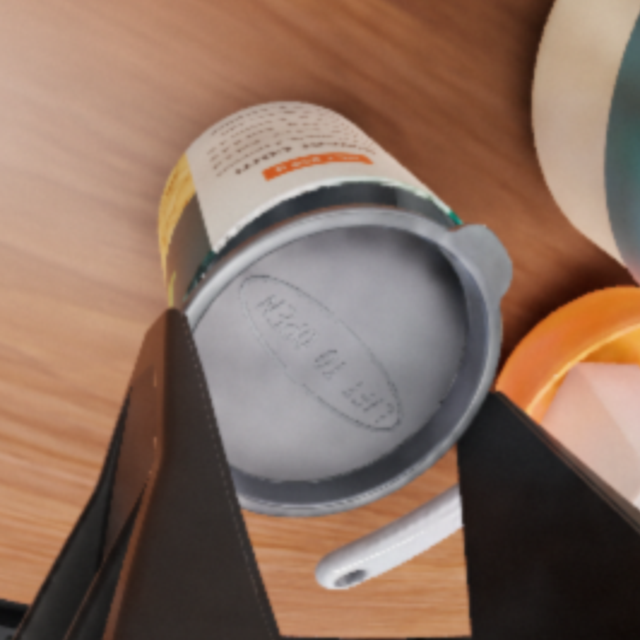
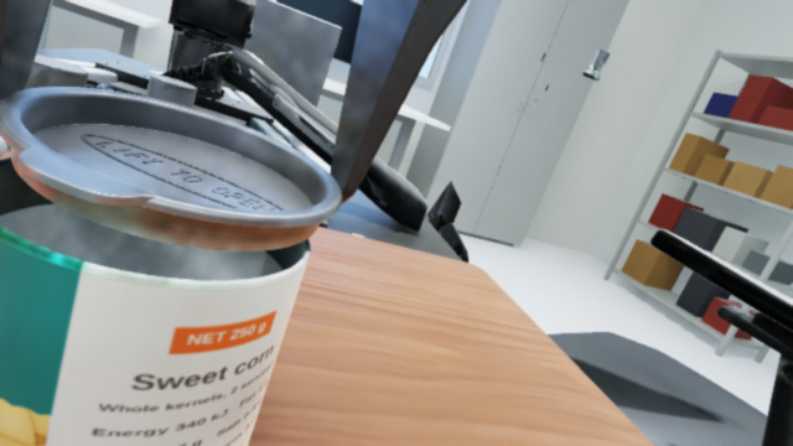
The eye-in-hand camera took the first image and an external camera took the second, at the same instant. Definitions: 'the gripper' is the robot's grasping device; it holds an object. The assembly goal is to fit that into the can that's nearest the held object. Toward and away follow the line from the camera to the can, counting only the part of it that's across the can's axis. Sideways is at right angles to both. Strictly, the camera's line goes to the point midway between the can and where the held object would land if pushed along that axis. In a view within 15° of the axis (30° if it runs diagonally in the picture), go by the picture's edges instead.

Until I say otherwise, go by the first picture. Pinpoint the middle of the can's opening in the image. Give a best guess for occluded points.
(340, 334)
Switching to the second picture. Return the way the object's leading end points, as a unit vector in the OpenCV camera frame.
[-0.36, 0.88, 0.30]
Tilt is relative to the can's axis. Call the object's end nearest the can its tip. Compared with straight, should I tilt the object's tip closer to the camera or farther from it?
Closer to the camera.
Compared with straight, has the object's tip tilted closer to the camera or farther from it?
Farther from the camera.
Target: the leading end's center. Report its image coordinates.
(184, 182)
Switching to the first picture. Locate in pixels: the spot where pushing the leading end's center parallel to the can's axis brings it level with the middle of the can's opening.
(321, 344)
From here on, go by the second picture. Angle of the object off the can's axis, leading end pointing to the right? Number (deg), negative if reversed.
-1
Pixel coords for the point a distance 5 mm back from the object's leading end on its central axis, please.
(189, 160)
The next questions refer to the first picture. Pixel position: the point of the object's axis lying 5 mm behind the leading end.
(338, 374)
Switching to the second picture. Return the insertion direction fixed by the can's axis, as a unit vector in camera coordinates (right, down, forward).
[-0.33, 0.91, 0.25]
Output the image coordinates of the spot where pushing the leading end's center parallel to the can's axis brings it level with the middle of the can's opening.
(178, 205)
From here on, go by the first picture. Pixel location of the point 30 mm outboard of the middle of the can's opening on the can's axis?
(398, 434)
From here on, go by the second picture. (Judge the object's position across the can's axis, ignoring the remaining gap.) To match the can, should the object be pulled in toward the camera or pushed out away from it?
Pulled in
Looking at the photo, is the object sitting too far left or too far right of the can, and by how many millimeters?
Too far right, 2.7 mm
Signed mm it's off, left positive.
-2.7 mm
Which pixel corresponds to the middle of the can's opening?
(163, 207)
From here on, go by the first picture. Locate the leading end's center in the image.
(329, 360)
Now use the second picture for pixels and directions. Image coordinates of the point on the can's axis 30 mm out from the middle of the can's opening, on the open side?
(197, 65)
